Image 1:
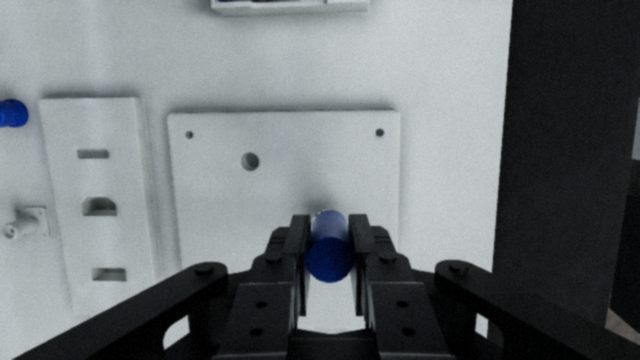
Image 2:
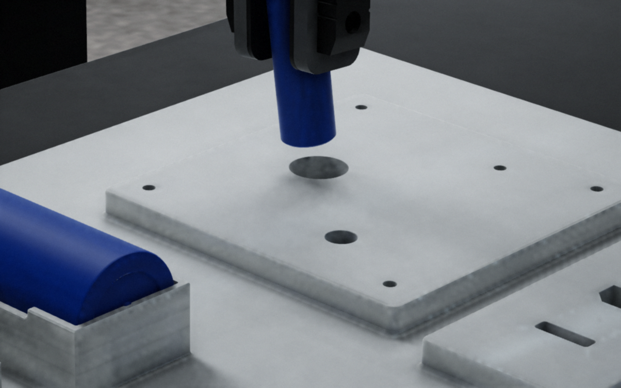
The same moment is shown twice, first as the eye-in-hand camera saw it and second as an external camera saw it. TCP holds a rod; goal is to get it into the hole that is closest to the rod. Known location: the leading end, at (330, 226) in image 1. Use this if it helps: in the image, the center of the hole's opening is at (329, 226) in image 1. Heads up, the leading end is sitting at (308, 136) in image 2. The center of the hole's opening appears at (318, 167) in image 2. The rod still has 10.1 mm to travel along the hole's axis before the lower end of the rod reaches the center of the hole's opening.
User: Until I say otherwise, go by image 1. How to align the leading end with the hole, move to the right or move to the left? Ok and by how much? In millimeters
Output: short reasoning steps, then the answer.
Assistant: Leading end at (330, 226), hole at (329, 226)
Gap along the axis ≈ 10.1 mm
Pushed straight in, it lands at (331, 219)
Its miss has a component of 0.8 px to the right
Scale that way ≈ 2.06 px/mm
Offset = 0.8 / 2.06 = 0.4 mm
So: 0.4 mm left

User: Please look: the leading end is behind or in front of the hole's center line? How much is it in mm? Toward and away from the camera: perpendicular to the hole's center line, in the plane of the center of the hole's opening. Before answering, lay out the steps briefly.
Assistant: Image 1: leading end at (330, 226), hole at (329, 226)
Image 2: leading end at (308, 136), hole at (318, 167)
Let g be the gap along the axis, d the offset away from image 1's camera, and s the offset to the right in image 1
s ≈ 0.4 mm
In image 1 it looks -0.1 mm out along the axis: 0.33 g + 0.94 d = -0.1
In image 2 it looks 8.7 mm out along the axis: 0.92 g + 0.22 d + 0.31 s = 8.7
Solving: g = 10.2 mm, d = -3.7 mm
So: 3.7 mm in front

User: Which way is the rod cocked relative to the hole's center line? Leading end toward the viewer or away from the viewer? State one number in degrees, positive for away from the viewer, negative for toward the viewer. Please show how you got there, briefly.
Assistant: Leading end at (330, 226)
30 mm back along its center line: (329, 244)
If it were straight, that would be at (325, 251)
The difference has a component of 7.7 px toward the viewer
At about 2.43 px/mm, that's 7.7 / 2.43 = 3.2 mm
Its rear end leans asin(3.2 / 30) = 6° that way, so its leading end points away from the viewer
So: 6

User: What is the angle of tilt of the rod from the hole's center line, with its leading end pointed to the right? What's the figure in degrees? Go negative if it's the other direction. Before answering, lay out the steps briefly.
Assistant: Leading end at (330, 226)
30 mm back along its center line: (329, 244)
If it were straight, that would be at (325, 251)
The difference has a component of 3.2 px to the right
At about 2.59 px/mm, that's 3.2 / 2.59 = 1.2 mm
Its rear end leans asin(1.2 / 30) = 2° that way, so its leading end points to the left
So: -2
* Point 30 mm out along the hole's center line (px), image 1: (324, 250)
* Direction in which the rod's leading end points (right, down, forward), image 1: [0.03, -0.12, 0.99]
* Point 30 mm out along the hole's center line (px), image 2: (321, 70)
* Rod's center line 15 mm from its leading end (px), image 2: (303, 88)
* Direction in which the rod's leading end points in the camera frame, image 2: [0.09, 0.91, 0.42]
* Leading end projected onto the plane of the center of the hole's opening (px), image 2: (307, 169)

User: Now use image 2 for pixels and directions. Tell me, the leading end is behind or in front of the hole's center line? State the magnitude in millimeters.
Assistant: 1.8 mm in front

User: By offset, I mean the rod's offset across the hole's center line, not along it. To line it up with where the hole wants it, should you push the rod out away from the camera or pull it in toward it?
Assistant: Push out

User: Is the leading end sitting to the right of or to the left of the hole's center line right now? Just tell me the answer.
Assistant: Left

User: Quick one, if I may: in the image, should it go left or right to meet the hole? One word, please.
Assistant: right

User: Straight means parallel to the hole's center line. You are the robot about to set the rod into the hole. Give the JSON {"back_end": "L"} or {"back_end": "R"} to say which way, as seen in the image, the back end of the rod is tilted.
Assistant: {"back_end": "L"}

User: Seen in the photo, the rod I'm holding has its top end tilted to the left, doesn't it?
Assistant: Yes
